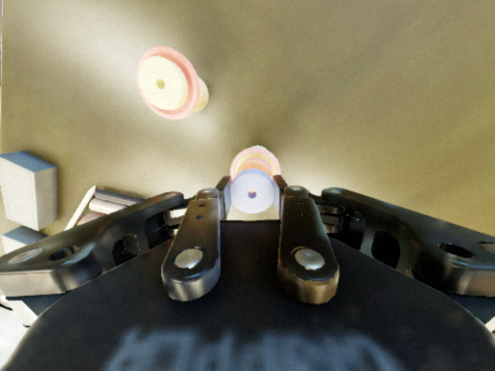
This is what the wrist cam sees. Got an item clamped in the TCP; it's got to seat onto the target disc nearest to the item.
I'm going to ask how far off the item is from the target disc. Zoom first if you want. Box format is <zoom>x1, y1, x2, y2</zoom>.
<zoom>200, 140, 300, 240</zoom>
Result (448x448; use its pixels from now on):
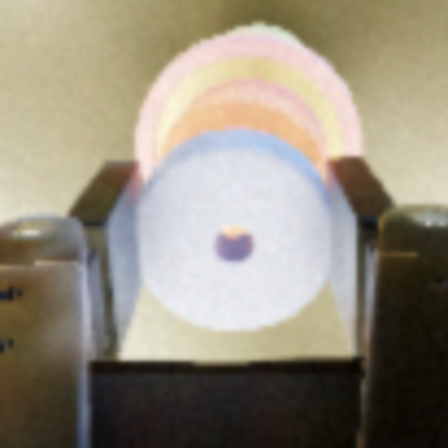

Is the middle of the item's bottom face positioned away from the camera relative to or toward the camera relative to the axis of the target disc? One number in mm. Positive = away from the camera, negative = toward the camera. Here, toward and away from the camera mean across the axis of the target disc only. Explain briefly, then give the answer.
Leading end at [234, 219], target disc at [241, 186]
Gap along the axis ≈ 15.6 mm
Pushed straight on, it lands at [238, 186]
Its miss has a component of 0.3 px away from the camera
Scale that way ≈ 4.37 px/mm
Offset = 0.3 / 4.37 = 0.1 mm
Answer: 0.1

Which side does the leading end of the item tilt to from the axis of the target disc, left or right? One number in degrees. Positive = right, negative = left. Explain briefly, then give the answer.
Leading end at [234, 219]
10 mm back along its center line: [234, 242]
If it were straight, that would be at [231, 243]
The difference has a component of 3.3 px right
At about 5.63 px/mm, that's 3.3 / 5.63 = 0.6 mm
Its back end leans asin(0.6 / 10) = 3° that way, so its leading end points left
Answer: -3

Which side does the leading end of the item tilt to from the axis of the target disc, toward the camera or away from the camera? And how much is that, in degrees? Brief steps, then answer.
If it were straight, the item would be seen about 26° from end-on
It's seen about 25° from end-on
Its back end leans 26 - 25 = 1° toward the camera, so its leading end points away from the camera
Answer: away, 1°
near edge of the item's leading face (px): [246, 126]
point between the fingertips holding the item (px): [234, 210]
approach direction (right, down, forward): [0.09, -0.42, 0.90]
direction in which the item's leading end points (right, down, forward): [0.02, -0.40, 0.91]
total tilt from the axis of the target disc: 4°
